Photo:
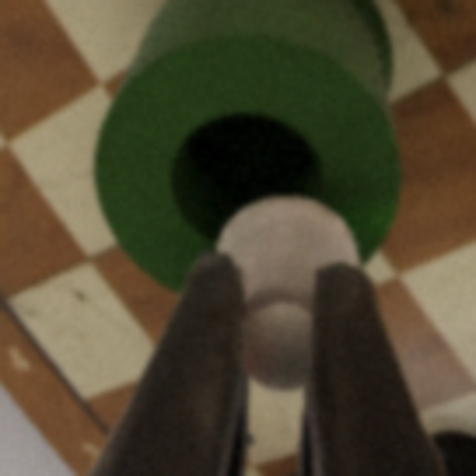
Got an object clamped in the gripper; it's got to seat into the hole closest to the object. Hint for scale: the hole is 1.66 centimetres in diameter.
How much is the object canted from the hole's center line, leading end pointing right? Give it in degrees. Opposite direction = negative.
0.7
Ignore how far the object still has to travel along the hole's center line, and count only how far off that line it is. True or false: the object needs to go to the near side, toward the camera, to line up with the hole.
True
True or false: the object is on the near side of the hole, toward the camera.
False
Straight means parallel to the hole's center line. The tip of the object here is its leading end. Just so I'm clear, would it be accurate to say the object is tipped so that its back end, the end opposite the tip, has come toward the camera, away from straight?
Yes
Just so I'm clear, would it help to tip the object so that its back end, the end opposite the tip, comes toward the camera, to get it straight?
No
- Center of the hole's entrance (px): [246, 183]
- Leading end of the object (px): [287, 258]
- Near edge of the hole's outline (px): [250, 113]
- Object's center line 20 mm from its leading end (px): [282, 349]
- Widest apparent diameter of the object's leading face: 142 px
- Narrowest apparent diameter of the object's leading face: 125 px
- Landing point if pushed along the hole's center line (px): [287, 254]
